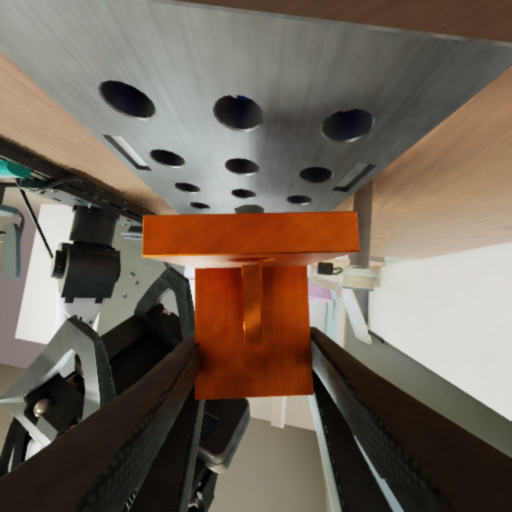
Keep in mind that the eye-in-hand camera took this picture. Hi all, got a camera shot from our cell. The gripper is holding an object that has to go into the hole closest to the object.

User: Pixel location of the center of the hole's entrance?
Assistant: (242, 167)
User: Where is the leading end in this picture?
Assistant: (249, 208)
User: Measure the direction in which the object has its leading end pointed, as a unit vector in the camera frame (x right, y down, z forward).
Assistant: [-0.03, -0.99, 0.10]
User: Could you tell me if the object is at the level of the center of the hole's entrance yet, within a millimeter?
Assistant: No
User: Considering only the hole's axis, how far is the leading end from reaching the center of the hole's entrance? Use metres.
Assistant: 0.011 m
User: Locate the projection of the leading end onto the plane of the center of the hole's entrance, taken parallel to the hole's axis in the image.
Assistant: (253, 177)
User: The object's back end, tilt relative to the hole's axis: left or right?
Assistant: Right
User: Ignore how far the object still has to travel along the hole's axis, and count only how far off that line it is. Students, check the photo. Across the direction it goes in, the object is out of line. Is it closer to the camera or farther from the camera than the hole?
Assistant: Farther
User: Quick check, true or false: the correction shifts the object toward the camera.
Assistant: True
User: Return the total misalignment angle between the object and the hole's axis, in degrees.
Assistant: 7
